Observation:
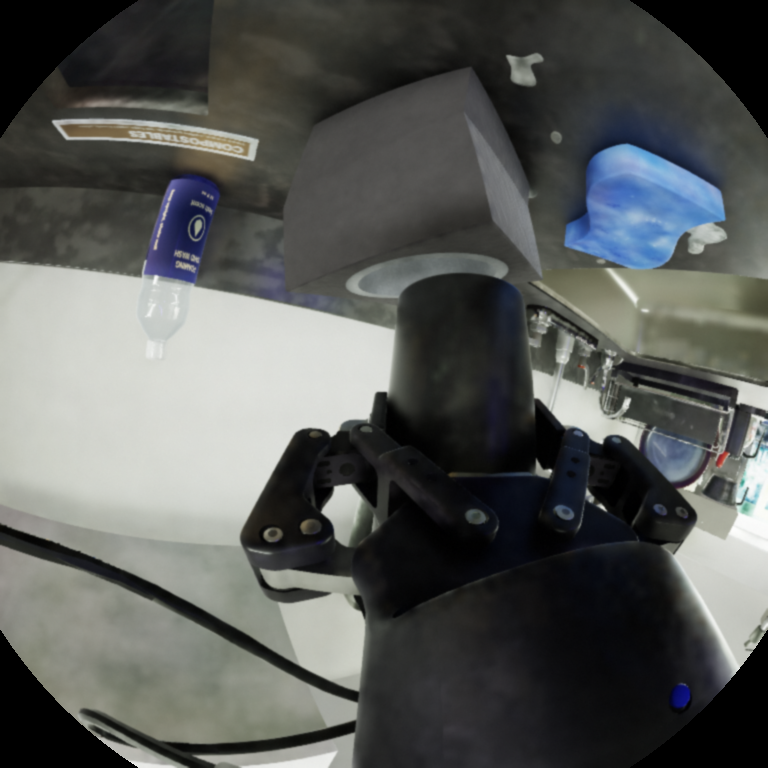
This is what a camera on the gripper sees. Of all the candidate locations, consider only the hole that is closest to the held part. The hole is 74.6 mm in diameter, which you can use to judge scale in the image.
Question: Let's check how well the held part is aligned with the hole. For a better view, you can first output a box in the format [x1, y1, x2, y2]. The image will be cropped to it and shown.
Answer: [210, 150, 550, 490]
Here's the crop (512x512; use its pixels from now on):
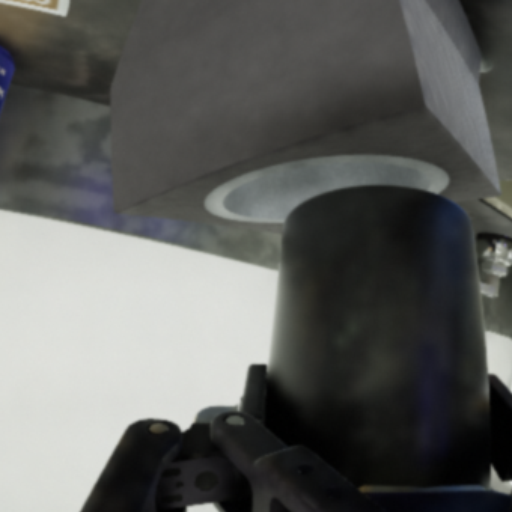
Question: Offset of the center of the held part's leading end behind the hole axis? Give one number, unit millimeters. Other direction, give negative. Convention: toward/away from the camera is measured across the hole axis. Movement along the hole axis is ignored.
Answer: 6.0
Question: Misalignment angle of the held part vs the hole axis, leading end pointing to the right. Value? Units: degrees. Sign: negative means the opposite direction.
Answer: 6
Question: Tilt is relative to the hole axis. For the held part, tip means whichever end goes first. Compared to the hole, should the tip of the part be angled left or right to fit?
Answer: Left.
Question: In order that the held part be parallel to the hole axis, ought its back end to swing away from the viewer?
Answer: Yes
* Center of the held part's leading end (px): [377, 226]
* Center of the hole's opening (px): [327, 196]
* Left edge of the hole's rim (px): [227, 210]
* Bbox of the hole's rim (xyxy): [223, 162, 431, 219]
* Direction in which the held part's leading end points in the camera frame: [0.05, -0.99, 0.14]
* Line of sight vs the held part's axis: 66°
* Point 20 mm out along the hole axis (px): [333, 250]
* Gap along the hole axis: 11.8 mm
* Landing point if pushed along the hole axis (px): [373, 195]
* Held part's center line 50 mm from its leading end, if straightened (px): [391, 362]
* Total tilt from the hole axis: 15°
